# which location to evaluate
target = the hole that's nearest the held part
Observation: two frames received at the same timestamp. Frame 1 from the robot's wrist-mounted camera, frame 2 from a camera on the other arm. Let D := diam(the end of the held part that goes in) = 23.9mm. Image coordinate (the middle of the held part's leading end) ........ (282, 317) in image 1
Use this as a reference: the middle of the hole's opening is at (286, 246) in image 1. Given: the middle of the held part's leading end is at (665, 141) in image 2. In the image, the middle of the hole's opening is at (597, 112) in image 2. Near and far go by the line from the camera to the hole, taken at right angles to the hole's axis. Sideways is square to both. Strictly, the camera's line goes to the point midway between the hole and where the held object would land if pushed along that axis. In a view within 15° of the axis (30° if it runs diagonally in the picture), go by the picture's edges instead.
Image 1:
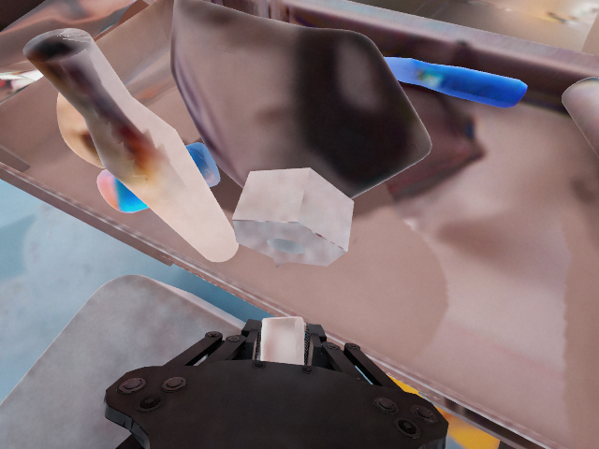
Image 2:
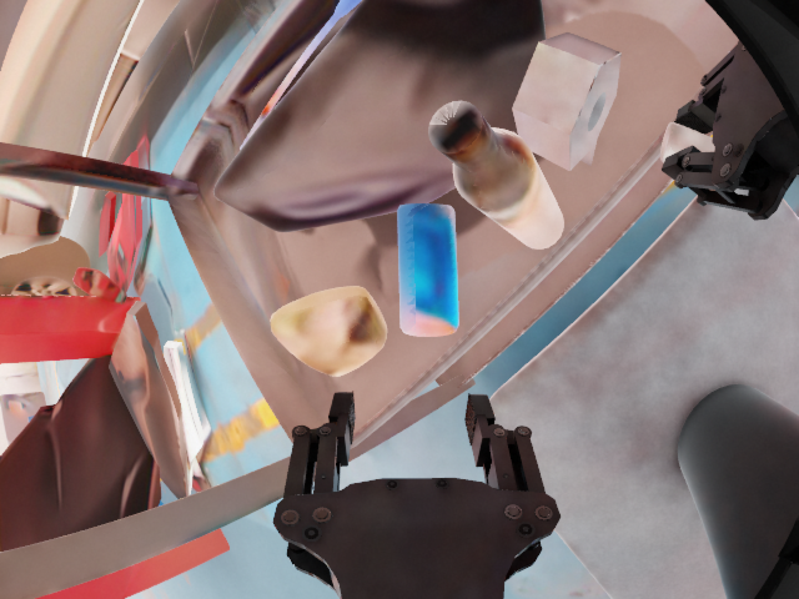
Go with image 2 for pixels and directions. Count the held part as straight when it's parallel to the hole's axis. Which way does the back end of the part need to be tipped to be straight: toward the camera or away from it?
The back end needs to be tipped toward the camera.
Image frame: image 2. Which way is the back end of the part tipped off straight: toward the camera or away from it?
The back end is tipped away from the camera.
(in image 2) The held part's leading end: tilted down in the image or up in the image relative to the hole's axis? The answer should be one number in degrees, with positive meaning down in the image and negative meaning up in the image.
10
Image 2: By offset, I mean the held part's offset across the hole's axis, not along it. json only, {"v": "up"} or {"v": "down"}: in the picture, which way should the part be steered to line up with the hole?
{"v": "down"}
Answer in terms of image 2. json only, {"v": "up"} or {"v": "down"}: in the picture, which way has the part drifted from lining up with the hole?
{"v": "up"}
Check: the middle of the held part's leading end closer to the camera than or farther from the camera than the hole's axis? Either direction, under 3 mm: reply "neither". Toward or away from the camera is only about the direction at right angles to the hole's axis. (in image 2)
farther
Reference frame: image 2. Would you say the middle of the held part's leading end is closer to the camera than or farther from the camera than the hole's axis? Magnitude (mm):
9.0 mm farther
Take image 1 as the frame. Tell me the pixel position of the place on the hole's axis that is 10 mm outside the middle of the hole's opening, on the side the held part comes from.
(282, 261)
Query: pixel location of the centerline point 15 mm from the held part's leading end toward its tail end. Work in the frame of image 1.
(282, 346)
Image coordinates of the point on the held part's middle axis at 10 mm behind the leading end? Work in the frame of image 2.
(681, 147)
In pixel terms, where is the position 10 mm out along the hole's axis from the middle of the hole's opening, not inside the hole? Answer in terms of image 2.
(613, 120)
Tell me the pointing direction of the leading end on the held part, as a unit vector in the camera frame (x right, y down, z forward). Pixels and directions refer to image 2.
[-0.87, -0.34, 0.36]
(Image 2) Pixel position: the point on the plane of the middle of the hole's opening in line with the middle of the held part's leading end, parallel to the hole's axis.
(602, 107)
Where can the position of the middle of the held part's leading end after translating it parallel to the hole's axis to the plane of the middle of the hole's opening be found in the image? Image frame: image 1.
(297, 252)
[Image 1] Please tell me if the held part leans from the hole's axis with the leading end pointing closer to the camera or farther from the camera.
closer
